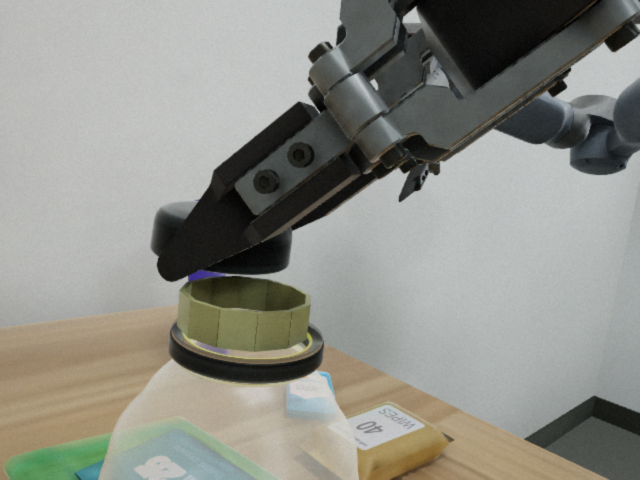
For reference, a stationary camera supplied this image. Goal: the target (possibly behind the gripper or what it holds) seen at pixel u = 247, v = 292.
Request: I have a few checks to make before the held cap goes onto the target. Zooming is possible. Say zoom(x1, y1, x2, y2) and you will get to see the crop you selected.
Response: zoom(90, 150, 350, 410)
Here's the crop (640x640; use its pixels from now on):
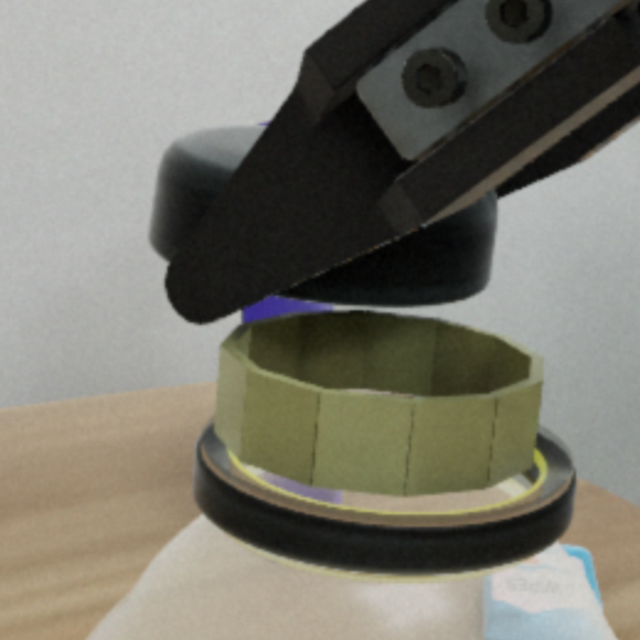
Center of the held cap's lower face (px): [322, 259]
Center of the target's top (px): [387, 351]
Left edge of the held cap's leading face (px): [149, 236]
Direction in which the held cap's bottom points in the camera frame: [-0.16, 0.97, 0.18]
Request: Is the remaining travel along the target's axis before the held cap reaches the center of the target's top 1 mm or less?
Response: No
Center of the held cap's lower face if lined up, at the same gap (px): [392, 303]
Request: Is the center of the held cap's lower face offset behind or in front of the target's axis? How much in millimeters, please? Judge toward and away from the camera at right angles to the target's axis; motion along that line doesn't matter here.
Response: 19 mm behind
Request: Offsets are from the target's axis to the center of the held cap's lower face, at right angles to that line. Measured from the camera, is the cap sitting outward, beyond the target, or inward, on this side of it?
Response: Outward
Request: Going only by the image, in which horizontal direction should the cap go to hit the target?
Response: Rightward
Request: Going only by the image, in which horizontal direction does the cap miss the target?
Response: Leftward
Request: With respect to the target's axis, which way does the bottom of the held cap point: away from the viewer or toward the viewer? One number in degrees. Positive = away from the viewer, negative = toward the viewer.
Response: 1
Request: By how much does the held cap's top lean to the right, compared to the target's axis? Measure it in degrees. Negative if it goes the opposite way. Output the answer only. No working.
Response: 2
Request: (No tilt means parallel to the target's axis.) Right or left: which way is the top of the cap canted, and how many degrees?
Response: Right, 2 degrees
